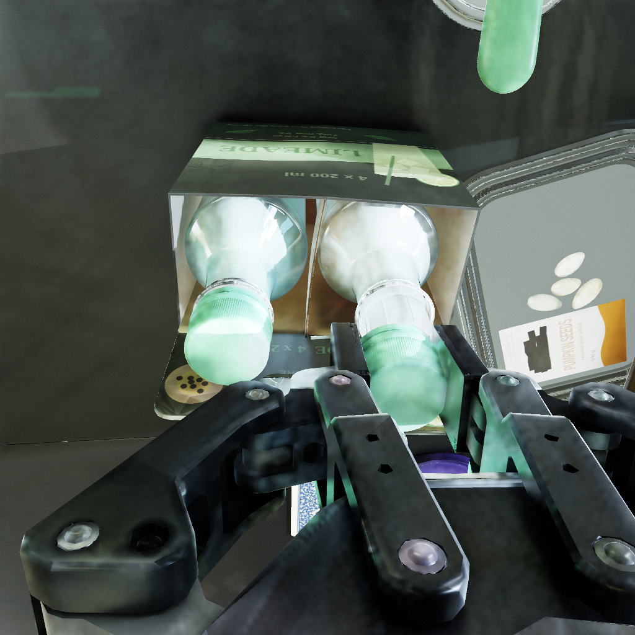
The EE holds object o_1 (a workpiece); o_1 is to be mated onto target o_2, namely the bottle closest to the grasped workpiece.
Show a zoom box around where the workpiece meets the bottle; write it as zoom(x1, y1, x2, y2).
zoom(320, 290, 480, 450)
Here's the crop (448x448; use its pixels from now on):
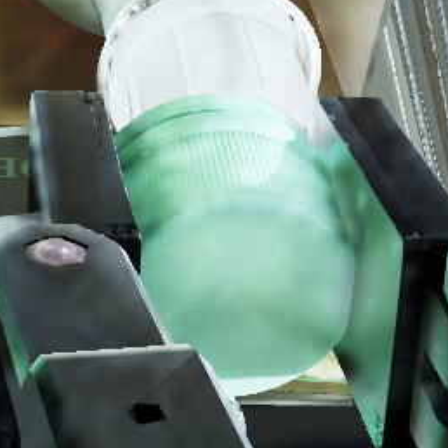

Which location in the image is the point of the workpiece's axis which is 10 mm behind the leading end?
(219, 248)

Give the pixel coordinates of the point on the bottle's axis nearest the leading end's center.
(236, 182)

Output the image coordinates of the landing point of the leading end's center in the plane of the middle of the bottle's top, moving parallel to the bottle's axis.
(200, 174)

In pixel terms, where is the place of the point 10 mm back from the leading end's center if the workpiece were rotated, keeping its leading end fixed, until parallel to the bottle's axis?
(218, 251)

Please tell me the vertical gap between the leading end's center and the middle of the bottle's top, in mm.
3.2

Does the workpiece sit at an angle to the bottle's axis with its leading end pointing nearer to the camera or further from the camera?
Further

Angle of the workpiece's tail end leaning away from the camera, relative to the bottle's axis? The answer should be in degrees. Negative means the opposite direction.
-2

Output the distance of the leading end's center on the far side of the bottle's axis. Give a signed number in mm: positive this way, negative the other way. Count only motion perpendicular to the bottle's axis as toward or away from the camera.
0.3

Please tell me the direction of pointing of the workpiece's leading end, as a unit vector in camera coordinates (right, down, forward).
[-0.03, -0.50, 0.86]

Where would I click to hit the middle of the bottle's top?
(231, 164)

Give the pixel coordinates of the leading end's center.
(204, 192)
